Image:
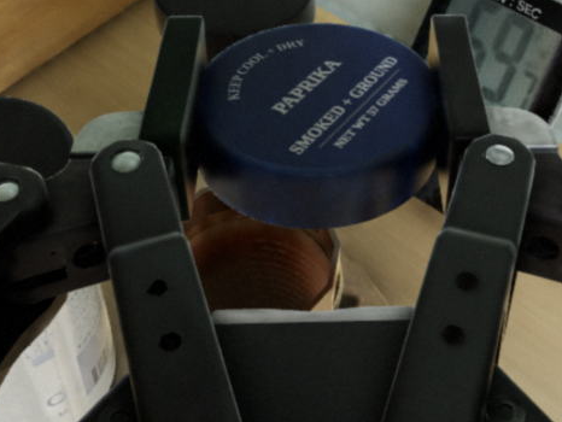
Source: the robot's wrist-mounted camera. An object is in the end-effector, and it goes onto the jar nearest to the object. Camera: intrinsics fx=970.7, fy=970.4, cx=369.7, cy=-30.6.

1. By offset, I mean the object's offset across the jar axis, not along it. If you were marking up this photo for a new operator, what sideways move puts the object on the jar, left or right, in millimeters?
Left, 15.5 mm
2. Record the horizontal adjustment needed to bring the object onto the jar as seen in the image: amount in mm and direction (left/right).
15.5 mm left
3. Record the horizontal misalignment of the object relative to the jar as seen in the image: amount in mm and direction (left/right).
15.5 mm right
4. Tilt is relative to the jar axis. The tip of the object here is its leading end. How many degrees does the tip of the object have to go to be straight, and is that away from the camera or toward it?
10°, away from the camera
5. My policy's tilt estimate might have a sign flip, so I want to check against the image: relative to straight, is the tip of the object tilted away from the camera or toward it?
The tip is tilted toward the camera.
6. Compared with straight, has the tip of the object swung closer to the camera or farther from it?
closer
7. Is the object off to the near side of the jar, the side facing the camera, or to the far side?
near
